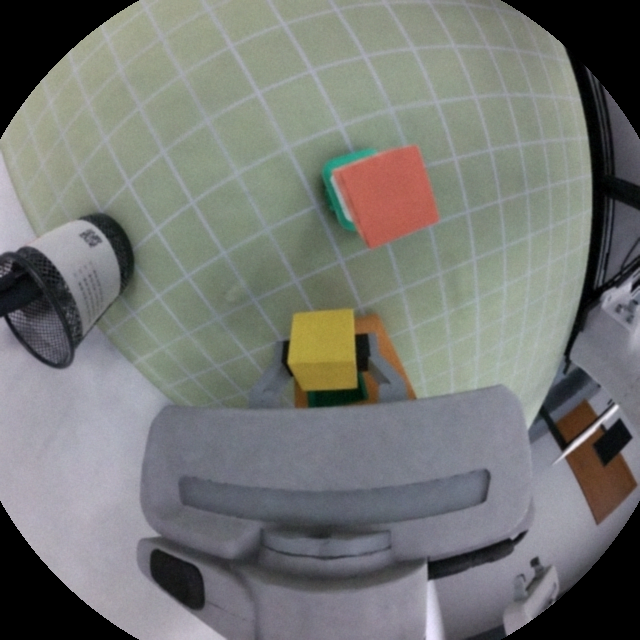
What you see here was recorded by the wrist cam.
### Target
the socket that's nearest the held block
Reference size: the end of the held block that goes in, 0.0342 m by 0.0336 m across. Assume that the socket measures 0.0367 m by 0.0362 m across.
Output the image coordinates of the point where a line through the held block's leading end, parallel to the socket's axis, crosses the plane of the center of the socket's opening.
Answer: (334, 383)
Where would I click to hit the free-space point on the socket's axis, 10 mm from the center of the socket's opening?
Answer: (332, 374)
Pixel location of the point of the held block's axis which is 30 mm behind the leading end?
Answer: (323, 340)
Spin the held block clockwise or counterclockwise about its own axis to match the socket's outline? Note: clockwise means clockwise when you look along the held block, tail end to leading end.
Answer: counterclockwise
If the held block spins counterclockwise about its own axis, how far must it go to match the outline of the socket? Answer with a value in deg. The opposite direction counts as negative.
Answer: 9.7
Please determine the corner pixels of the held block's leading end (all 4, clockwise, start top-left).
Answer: (305, 345), (355, 342), (357, 388), (302, 391)
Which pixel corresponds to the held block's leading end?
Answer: (329, 366)
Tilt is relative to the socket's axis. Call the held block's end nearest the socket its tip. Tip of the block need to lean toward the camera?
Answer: Yes
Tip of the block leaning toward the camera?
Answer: No
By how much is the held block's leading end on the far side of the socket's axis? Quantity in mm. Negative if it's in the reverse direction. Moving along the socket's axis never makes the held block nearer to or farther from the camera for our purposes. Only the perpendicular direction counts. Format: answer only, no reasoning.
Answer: 0.0
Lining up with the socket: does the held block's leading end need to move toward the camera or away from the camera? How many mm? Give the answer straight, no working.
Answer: 0.0 mm
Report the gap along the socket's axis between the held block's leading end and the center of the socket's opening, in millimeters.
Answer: 17.9 mm
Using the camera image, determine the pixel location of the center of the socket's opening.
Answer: (334, 383)
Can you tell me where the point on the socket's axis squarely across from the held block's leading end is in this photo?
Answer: (330, 366)
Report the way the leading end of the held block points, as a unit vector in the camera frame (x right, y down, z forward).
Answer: [0.15, 0.61, 0.78]
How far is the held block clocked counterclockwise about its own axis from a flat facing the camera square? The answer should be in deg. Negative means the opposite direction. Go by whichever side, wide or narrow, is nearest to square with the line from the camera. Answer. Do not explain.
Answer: -12.6
